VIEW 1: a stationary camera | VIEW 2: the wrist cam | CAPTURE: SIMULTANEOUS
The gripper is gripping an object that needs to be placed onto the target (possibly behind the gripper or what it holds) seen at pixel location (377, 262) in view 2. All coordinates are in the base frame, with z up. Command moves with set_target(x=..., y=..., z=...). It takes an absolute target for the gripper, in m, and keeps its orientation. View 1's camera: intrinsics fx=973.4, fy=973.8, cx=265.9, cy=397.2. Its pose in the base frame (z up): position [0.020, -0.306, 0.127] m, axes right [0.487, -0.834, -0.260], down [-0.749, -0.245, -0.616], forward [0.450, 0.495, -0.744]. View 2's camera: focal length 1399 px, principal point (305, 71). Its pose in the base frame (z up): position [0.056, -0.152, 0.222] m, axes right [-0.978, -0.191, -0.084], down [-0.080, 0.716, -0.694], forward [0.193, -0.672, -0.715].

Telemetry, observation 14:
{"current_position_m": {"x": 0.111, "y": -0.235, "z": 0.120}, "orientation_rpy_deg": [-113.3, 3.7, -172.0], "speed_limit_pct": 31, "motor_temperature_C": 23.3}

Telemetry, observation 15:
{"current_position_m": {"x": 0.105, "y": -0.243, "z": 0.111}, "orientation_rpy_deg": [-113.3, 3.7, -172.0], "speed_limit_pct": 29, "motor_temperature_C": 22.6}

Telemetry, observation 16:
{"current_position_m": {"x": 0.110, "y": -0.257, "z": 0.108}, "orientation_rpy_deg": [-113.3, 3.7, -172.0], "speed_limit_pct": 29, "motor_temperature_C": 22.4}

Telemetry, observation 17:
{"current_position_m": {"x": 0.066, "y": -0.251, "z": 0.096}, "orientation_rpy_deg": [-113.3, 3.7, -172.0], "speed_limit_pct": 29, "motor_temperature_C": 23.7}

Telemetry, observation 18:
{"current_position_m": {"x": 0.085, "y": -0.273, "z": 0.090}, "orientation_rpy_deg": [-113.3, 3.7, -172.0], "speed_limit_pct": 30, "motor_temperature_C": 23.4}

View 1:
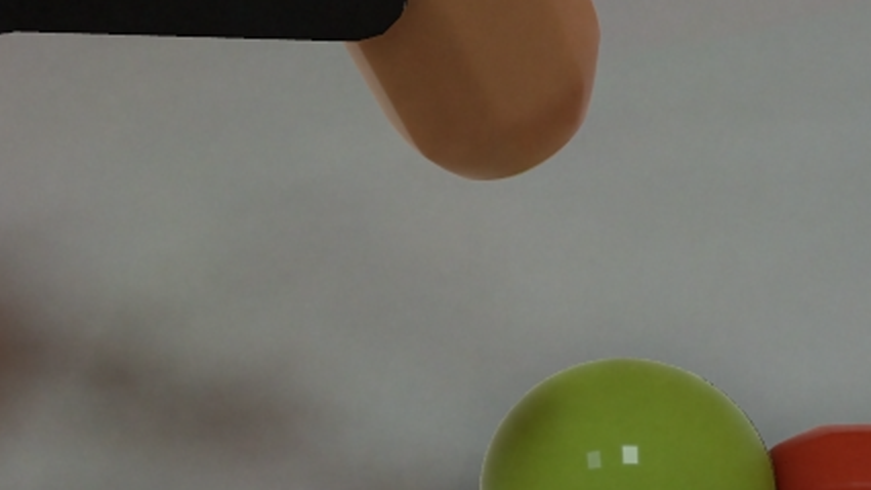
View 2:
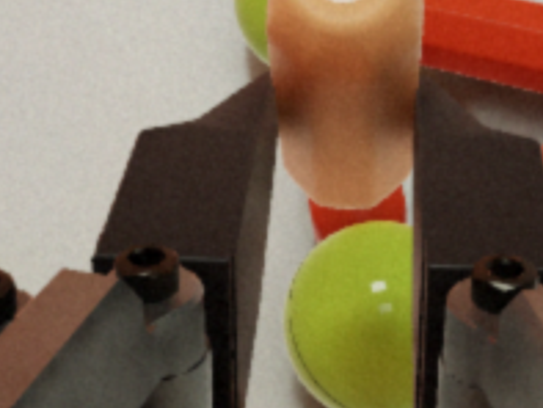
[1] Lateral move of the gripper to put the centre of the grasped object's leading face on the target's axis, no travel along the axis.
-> set_target(x=0.082, y=-0.276, z=0.090)
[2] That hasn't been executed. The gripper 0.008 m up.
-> set_target(x=0.085, y=-0.273, z=0.098)
